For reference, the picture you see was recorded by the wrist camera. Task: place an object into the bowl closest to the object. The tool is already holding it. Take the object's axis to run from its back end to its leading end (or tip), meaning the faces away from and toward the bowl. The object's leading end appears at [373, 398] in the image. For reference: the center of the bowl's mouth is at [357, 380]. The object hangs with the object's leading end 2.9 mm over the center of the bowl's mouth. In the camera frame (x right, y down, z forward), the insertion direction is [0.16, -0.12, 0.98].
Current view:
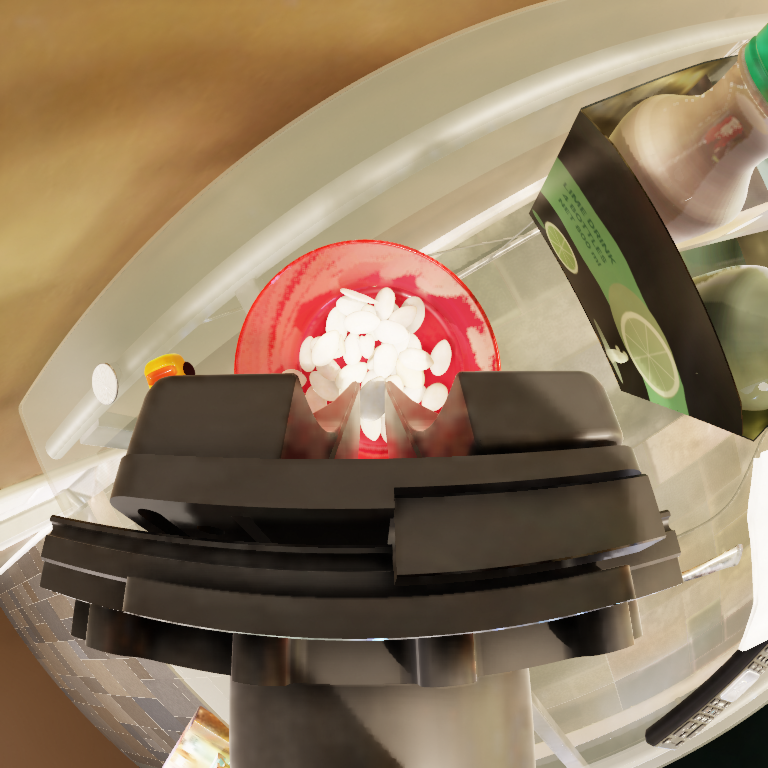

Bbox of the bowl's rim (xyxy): [236, 243, 497, 508]
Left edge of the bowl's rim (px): [236, 378]
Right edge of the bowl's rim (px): [497, 383]
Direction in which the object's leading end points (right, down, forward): [0.10, -0.16, 0.98]
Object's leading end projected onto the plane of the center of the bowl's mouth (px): [375, 397]
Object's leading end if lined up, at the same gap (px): [355, 381]
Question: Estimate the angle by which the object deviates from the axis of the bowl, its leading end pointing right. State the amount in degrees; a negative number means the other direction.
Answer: -4
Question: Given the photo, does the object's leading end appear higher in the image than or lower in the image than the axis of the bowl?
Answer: Lower
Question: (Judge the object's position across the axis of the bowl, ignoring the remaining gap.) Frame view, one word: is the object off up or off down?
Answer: down
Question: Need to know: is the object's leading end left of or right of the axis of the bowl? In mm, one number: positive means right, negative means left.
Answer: 8
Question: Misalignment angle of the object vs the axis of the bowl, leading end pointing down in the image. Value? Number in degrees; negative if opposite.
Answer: -2
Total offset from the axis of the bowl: 10 mm
